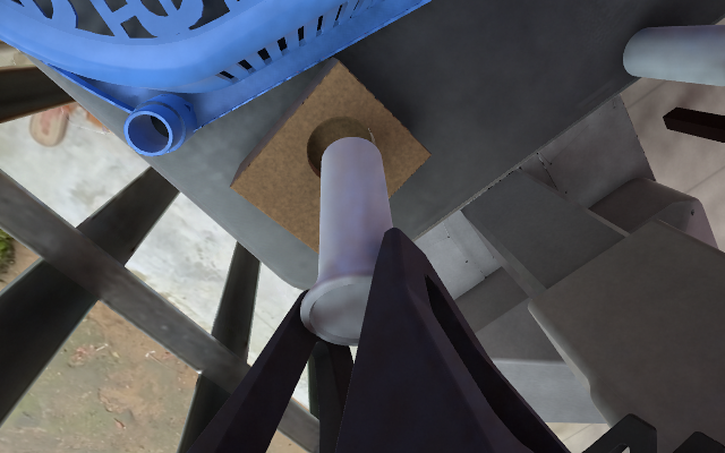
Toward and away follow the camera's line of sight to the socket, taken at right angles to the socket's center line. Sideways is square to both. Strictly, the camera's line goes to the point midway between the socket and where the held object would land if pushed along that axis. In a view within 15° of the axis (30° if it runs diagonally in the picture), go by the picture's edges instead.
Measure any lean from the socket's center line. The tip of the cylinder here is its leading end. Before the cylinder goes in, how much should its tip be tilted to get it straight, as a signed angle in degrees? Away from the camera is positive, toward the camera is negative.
+18°
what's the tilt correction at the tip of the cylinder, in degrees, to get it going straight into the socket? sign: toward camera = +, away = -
-18°
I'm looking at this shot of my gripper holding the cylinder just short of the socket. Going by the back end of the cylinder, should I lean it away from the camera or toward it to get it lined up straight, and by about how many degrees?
Toward the camera, 18°
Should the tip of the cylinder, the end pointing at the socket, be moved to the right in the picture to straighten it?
No
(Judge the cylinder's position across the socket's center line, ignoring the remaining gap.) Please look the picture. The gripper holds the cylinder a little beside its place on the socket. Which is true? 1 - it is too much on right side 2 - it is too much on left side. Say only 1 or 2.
1
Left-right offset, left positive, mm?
-2.0 mm
